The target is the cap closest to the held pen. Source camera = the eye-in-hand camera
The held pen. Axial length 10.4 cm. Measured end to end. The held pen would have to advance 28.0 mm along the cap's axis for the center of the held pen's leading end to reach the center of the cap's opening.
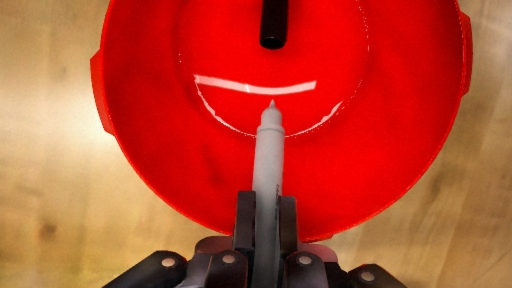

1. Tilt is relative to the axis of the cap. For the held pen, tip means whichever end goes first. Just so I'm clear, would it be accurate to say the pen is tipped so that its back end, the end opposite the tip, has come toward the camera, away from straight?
Yes
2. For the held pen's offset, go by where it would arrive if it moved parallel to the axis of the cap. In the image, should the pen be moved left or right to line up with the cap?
Left
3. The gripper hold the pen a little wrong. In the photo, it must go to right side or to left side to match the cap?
Left side
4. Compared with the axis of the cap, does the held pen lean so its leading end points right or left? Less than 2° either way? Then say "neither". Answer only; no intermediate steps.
neither
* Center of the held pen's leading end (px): (272, 100)
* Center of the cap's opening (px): (272, 43)
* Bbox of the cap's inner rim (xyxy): [260, 38, 283, 49]
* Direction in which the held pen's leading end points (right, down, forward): [0.07, -0.88, 0.47]
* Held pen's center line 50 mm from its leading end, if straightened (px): (264, 216)
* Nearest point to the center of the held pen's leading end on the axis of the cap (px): (268, 102)
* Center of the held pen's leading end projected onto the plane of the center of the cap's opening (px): (276, 41)
